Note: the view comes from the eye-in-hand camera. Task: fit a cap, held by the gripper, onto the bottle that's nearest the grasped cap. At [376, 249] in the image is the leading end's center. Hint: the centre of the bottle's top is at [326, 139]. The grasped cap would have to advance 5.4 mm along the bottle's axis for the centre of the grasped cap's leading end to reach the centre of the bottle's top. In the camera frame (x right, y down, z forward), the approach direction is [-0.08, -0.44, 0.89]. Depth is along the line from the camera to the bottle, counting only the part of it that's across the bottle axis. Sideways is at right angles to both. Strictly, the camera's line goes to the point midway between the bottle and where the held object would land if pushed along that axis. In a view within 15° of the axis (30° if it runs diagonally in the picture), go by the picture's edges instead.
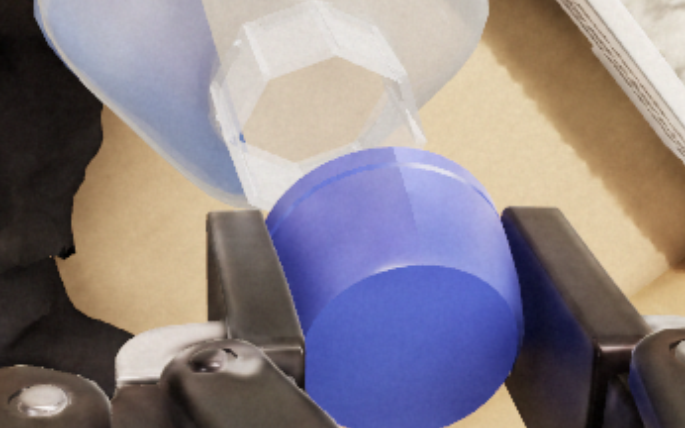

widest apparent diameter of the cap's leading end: 249 px
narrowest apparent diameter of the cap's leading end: 198 px
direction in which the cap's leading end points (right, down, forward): [-0.04, -0.51, 0.86]
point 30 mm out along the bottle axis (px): [380, 257]
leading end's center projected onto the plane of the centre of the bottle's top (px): [366, 229]
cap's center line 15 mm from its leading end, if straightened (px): [404, 312]

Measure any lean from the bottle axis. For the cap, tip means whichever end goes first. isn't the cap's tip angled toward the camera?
yes

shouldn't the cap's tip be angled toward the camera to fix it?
no

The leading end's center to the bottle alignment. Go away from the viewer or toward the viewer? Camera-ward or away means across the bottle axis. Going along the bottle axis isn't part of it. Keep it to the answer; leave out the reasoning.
toward

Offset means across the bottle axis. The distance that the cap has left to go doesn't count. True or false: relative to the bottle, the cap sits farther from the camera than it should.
True
